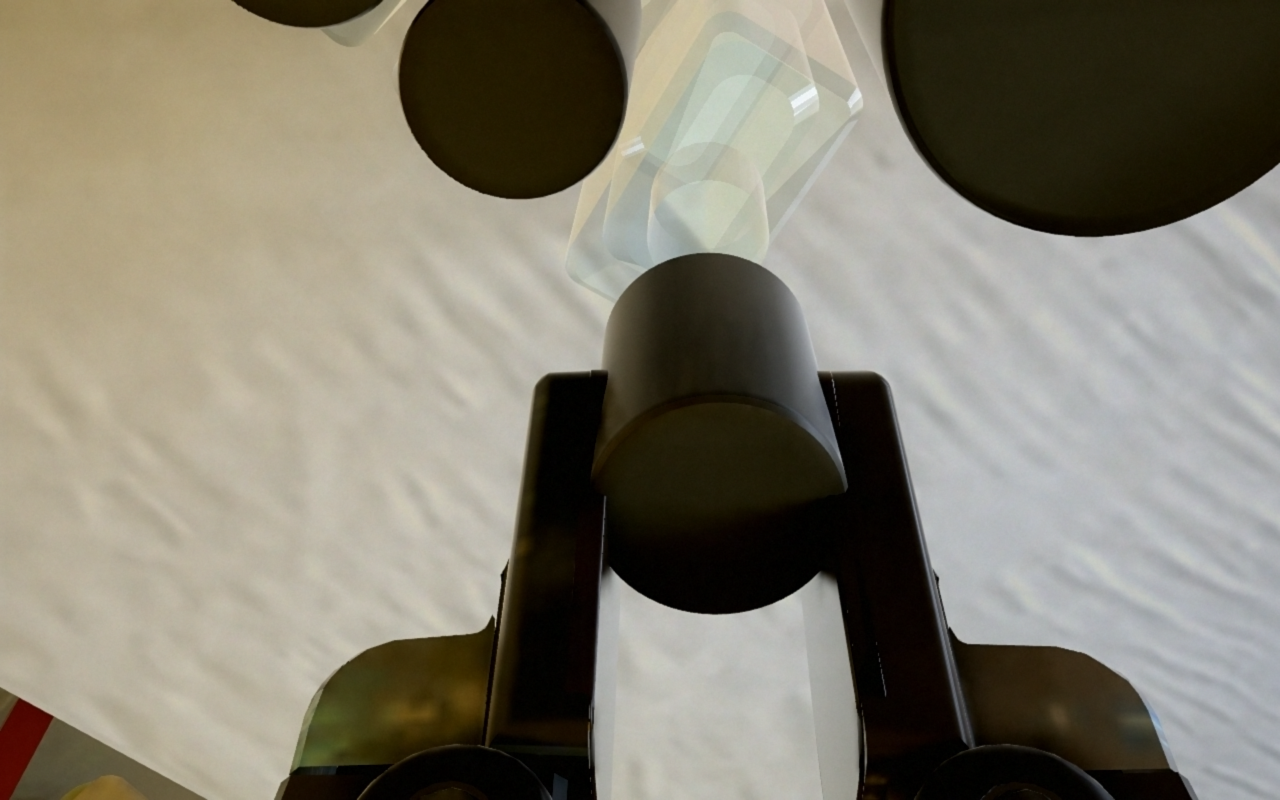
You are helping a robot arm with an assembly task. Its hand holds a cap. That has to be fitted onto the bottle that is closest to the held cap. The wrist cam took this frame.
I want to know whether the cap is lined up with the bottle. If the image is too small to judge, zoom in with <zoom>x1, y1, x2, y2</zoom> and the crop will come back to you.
<zoom>510, 110, 1110, 710</zoom>
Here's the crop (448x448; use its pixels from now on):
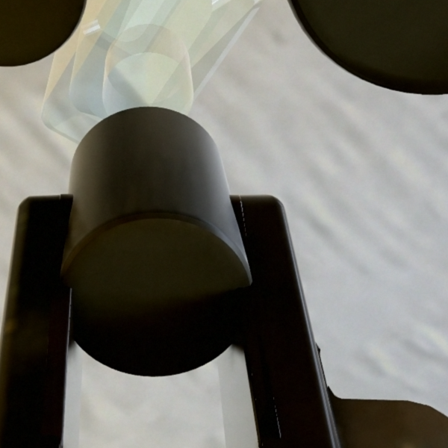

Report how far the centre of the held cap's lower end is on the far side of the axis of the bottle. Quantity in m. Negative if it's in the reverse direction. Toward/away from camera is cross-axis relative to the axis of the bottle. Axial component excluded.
0.005

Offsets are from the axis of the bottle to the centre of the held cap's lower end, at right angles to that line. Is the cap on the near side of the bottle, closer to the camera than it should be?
No

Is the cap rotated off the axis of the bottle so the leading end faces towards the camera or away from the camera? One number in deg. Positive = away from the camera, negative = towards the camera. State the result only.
2

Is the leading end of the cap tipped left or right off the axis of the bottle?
left
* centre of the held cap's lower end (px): (146, 178)
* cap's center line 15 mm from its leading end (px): (150, 238)
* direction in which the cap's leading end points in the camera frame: [0.02, -0.48, 0.88]
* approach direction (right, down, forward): [0.04, -0.52, 0.85]
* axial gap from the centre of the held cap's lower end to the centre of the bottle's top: 0.015 m
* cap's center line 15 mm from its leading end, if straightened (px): (147, 243)
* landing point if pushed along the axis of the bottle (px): (146, 127)
